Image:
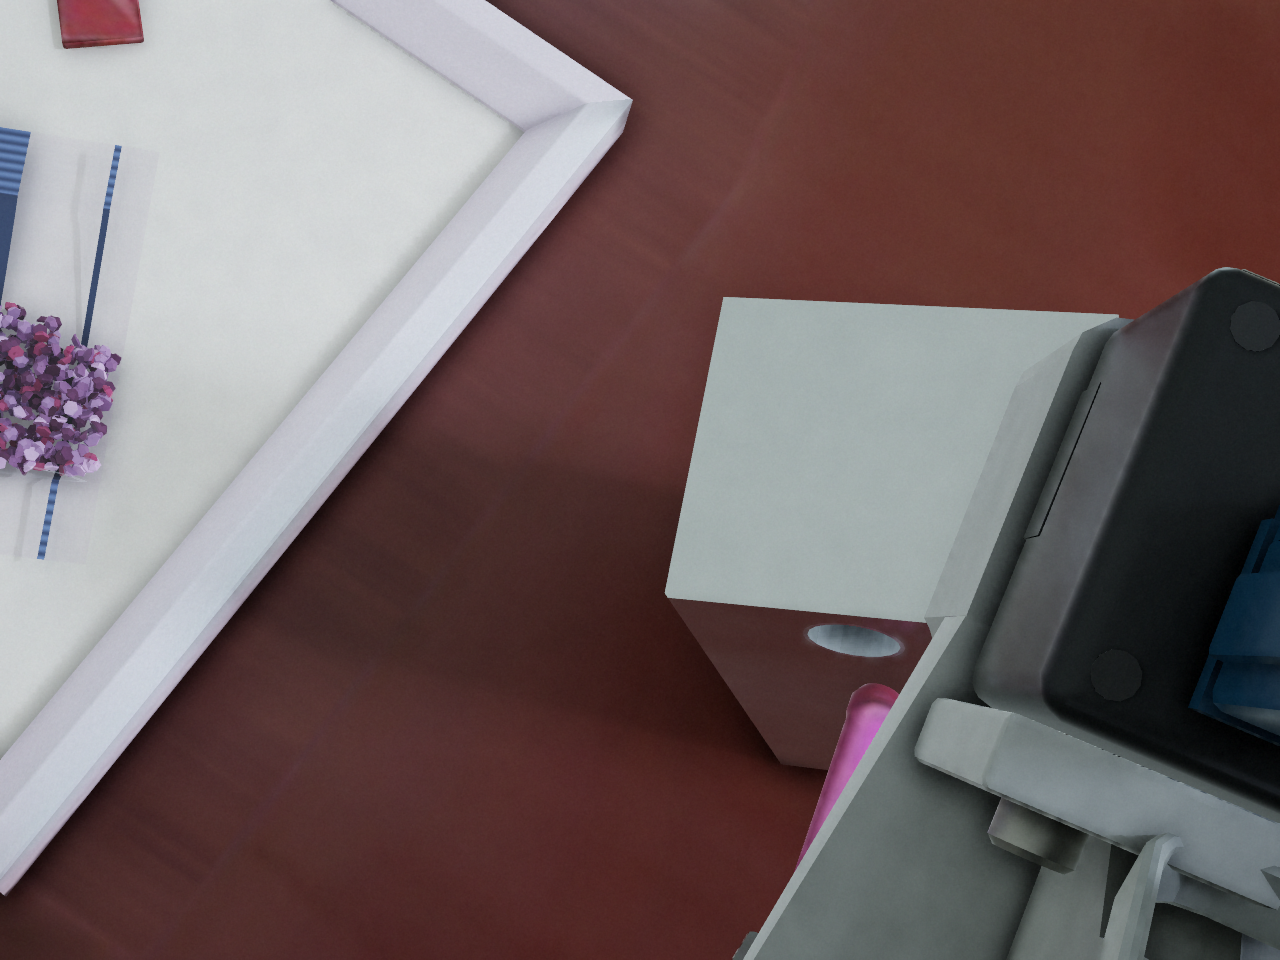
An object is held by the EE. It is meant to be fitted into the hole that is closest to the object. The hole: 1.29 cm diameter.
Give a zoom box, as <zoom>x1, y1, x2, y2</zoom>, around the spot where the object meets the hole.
<zoom>750, 600, 1030, 880</zoom>
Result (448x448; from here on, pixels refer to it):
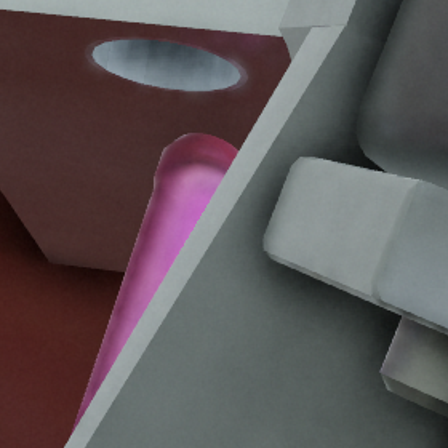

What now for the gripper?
Tilt the object's tail end 8° right and 13° farther from the camera, pivoting on its leading end. Shift the object 5 mm left and 2 mm closer to the camera. Then guide it straight in.

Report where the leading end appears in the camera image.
(209, 152)

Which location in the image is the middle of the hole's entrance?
(165, 65)

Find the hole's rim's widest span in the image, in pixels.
149

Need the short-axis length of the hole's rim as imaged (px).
46

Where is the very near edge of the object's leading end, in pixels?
(214, 130)

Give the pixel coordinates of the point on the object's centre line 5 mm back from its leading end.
(193, 200)

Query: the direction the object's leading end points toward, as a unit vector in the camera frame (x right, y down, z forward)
[0.34, -0.76, 0.55]

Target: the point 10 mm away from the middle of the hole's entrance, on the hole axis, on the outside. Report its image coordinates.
(148, 174)

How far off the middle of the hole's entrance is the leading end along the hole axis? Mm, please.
7 mm

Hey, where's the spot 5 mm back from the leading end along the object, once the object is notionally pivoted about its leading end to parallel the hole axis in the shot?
(201, 207)

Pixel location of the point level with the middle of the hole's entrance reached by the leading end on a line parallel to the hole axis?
(220, 81)
